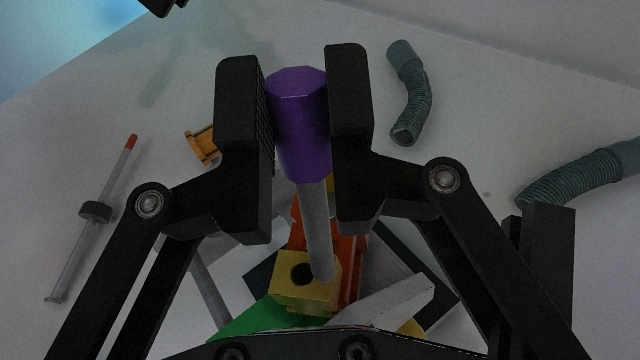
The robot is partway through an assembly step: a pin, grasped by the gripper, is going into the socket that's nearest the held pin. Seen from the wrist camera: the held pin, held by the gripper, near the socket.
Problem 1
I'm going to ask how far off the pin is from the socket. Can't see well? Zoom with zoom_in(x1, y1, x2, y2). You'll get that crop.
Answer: zoom_in(260, 220, 400, 360)
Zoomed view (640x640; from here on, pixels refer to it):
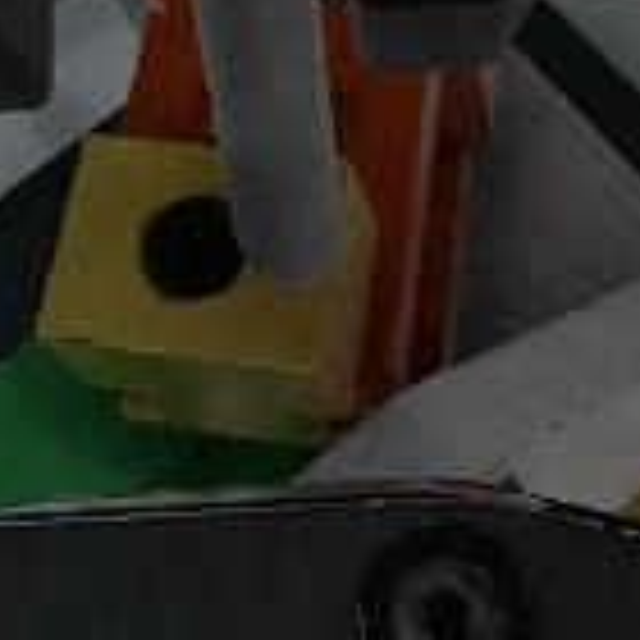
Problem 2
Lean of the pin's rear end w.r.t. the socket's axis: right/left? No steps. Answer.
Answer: Right
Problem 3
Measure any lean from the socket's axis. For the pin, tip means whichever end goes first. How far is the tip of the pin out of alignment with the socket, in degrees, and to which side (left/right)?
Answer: 7 degrees, left
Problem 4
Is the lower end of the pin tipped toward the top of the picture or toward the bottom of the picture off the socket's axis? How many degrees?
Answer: 11° down
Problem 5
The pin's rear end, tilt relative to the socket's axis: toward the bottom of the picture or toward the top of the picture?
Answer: Up
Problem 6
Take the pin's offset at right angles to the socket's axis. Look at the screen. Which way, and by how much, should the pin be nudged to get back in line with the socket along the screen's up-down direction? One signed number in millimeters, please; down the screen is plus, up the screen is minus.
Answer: -4 mm
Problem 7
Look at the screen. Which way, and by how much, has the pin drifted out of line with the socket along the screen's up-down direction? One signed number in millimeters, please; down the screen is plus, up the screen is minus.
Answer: +4 mm
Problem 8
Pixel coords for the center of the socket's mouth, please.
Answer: (193, 246)
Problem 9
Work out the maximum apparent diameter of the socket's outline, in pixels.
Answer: 109
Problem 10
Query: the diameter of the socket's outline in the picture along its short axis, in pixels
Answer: 96
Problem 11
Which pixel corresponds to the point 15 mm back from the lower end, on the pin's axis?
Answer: (277, 147)
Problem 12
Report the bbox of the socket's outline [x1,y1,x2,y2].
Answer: [141, 196, 244, 298]
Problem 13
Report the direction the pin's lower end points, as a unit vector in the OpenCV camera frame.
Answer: [0.09, 0.72, 0.68]
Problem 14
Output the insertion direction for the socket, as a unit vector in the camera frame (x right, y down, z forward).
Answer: [0.21, 0.57, 0.79]
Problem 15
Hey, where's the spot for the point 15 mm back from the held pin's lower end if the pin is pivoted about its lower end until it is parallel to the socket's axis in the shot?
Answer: (251, 184)
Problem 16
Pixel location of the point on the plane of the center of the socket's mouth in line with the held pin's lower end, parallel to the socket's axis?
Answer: (310, 289)
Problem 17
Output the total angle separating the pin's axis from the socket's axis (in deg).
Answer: 13
